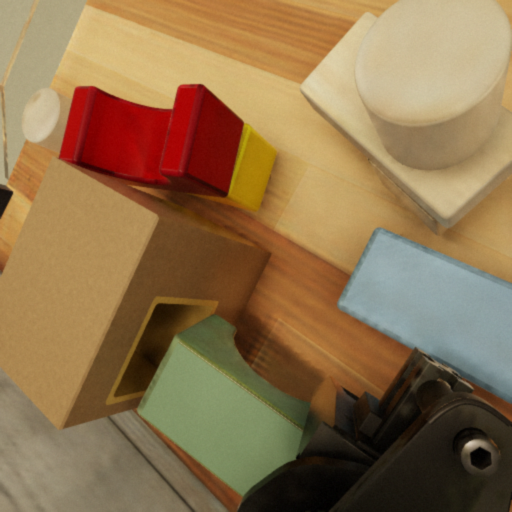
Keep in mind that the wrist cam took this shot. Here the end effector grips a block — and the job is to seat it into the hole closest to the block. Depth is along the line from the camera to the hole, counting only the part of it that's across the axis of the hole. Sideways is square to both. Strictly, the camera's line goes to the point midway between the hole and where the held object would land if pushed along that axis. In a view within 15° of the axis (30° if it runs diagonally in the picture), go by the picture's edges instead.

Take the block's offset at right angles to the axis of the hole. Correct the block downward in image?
No
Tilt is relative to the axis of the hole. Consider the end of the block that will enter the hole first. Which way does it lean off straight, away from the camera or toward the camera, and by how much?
Toward the camera, 14.0°
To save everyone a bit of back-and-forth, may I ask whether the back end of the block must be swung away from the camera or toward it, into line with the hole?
Toward
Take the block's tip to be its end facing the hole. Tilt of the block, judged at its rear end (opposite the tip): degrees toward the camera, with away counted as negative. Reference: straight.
-14.0°
